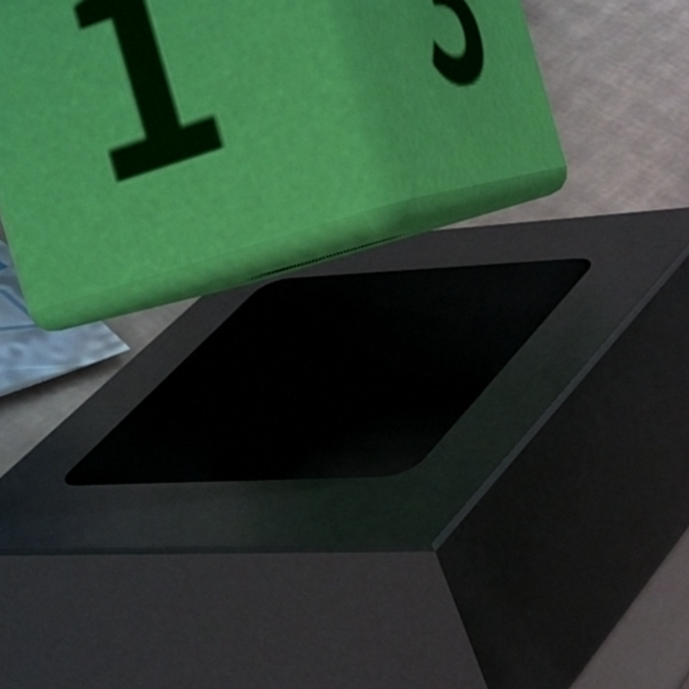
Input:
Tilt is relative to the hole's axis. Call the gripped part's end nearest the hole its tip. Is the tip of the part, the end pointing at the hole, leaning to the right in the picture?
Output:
No

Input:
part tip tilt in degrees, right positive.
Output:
-5

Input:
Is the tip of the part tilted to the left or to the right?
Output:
The tip is tilted to the left.

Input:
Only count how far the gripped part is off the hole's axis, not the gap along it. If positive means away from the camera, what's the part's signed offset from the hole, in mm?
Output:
-0.9 mm

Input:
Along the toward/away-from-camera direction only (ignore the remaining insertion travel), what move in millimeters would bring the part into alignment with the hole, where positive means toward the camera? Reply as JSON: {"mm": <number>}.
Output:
{"mm": -0.9}

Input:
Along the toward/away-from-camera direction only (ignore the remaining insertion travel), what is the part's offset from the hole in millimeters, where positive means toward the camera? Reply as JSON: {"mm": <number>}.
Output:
{"mm": 0.9}

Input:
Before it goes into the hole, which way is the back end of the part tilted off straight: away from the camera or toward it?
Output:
The back end is tilted 21° away from the camera.

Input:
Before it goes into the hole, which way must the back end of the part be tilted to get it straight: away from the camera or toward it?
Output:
The back end must be tilted 21° toward the camera.

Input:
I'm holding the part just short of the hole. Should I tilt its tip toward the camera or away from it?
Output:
Away from the camera.

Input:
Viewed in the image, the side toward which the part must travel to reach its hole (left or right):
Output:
Left

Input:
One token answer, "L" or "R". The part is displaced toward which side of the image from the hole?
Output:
R
